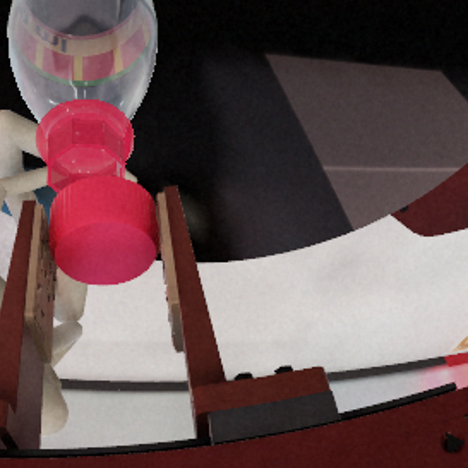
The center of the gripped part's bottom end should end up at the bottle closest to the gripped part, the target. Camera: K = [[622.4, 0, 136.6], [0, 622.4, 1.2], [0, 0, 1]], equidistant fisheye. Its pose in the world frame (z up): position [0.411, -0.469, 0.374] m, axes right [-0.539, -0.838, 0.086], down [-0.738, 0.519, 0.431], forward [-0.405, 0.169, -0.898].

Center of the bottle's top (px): (86, 174)
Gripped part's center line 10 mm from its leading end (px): (104, 239)
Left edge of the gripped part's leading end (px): (50, 215)
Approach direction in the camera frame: [-0.09, -0.43, 0.90]
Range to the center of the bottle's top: 19.0 cm
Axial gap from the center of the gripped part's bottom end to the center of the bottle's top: 14.0 mm
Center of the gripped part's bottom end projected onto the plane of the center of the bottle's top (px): (101, 181)
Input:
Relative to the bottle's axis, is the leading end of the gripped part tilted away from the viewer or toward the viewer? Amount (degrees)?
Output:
1° toward
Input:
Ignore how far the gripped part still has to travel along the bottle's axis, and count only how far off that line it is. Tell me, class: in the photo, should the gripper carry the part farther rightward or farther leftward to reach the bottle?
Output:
It should carry it farther leftward.
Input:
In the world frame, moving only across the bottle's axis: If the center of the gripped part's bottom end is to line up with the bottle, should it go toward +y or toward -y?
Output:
+y
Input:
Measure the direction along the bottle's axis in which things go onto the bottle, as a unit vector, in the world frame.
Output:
[0.00, 0.00, -1.00]
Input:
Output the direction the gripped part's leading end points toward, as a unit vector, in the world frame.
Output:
[0.01, -0.01, -1.00]
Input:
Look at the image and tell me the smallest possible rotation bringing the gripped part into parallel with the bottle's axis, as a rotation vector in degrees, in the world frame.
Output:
[1, 1, 0]
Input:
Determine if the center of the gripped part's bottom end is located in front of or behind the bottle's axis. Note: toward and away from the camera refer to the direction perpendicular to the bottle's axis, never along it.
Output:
Behind
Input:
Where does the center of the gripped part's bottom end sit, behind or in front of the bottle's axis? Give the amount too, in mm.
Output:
3.2 mm behind
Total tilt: 1°
